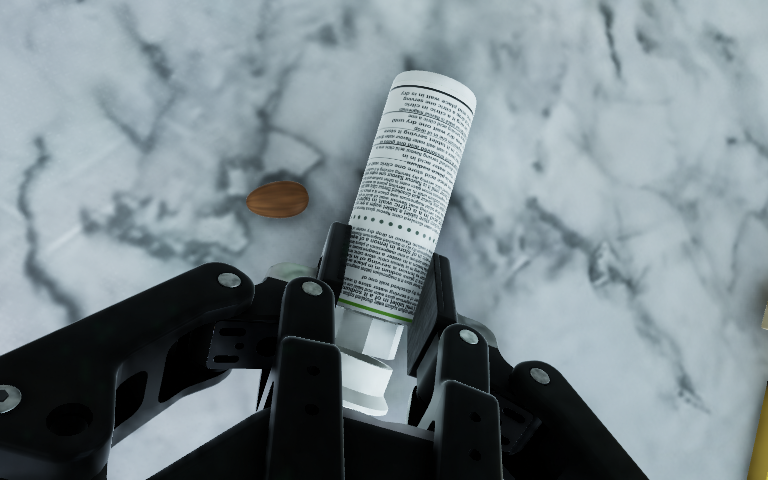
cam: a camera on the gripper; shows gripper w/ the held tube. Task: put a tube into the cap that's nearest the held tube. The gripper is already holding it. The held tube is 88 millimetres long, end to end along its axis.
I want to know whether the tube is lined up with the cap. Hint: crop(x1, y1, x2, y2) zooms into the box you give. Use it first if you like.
crop(180, 40, 560, 420)
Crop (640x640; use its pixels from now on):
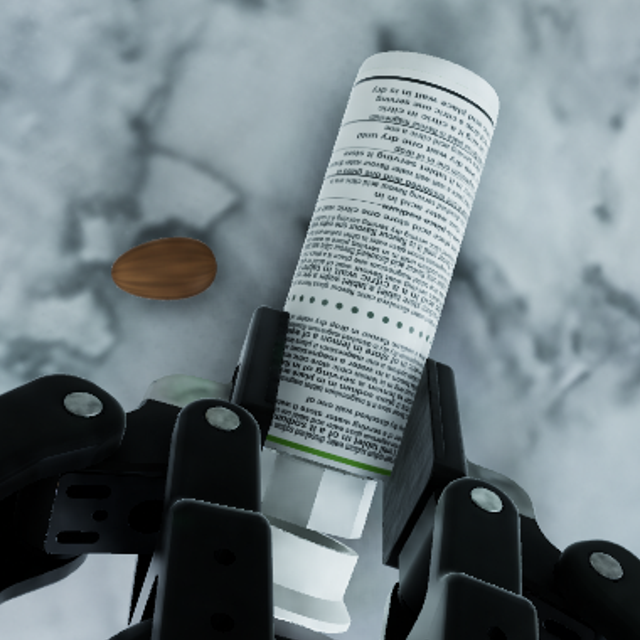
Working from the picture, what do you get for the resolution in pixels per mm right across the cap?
5.4
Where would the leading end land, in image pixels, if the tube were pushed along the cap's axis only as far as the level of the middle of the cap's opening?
[296, 528]
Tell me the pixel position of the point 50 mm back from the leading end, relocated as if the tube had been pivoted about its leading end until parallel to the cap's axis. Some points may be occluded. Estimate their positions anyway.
[402, 276]
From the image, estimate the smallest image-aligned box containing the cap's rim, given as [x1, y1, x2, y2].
[225, 498, 349, 552]
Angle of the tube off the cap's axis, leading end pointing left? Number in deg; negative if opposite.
-6.2
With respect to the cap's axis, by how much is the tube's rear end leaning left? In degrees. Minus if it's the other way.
6.2
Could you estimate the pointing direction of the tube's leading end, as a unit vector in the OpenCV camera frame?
[-0.29, 0.95, -0.11]
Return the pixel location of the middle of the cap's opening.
[287, 524]
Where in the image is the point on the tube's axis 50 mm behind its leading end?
[376, 266]
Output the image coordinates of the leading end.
[299, 520]
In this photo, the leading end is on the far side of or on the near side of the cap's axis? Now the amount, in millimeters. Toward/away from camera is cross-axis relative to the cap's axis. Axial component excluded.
Can't tell exactly from this view: probably between 6.0 mm to the near side and 8.0 mm to the far side. I'd look again from closer, or from another side.
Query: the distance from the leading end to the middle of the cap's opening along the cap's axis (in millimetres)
1.6 mm
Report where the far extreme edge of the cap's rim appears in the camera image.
[290, 519]
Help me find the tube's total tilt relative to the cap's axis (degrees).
6.2°
